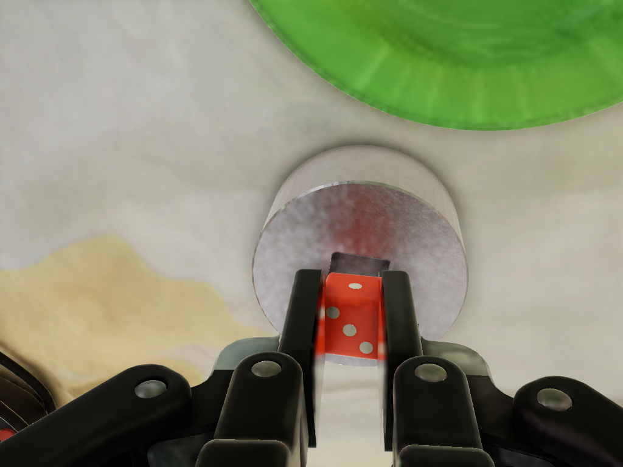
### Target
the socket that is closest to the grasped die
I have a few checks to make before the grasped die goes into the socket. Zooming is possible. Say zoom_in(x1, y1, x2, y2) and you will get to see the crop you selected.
zoom_in(280, 220, 430, 370)
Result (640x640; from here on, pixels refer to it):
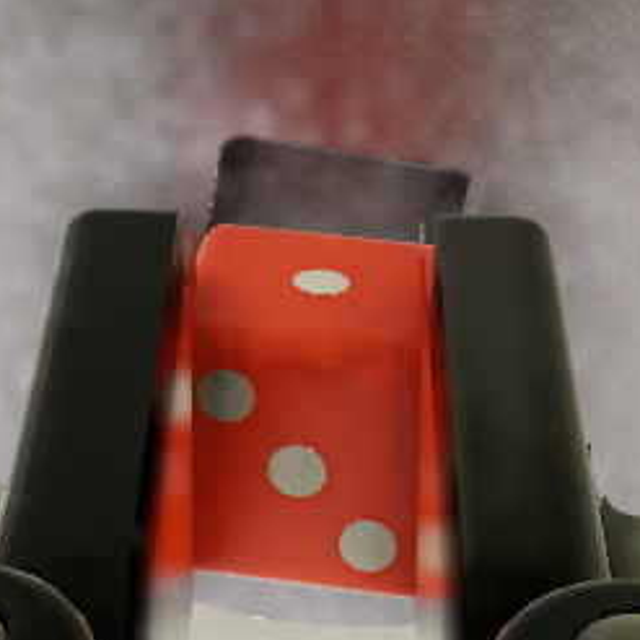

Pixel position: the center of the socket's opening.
(332, 265)

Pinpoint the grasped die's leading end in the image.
(330, 345)

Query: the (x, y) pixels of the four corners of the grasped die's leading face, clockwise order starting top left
(208, 214), (467, 240), (449, 473), (199, 444)

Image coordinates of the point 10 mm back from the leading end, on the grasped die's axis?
(309, 423)

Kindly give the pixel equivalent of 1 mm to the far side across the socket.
13.6

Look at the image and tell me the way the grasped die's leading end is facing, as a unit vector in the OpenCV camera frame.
[0.18, -0.34, 0.92]

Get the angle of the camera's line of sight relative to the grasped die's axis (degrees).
27

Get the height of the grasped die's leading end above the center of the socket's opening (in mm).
8.9

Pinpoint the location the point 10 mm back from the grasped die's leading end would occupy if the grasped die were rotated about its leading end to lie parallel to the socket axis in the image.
(321, 442)

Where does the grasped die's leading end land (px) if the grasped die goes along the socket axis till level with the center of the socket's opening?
(337, 267)

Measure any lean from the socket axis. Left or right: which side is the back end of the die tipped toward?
Left

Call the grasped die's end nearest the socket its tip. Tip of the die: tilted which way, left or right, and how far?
4° to the right

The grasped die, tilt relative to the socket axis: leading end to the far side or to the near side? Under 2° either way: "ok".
far side

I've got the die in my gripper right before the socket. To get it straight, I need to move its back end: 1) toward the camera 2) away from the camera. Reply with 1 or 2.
2

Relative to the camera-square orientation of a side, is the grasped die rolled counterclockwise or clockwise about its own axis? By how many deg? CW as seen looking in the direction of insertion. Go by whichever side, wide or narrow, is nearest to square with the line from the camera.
10° counterclockwise

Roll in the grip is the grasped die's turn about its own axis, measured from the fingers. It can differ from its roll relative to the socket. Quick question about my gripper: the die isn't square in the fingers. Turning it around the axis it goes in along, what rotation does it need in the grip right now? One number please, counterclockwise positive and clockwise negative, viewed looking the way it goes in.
2°

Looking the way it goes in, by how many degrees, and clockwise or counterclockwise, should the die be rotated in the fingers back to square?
It should be rotated 2° counterclockwise back to square.

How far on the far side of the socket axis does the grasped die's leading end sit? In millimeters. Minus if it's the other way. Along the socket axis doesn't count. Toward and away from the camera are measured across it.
0.1

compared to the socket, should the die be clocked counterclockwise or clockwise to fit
clockwise

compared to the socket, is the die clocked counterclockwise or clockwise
counterclockwise

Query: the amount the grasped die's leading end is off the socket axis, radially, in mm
0.3
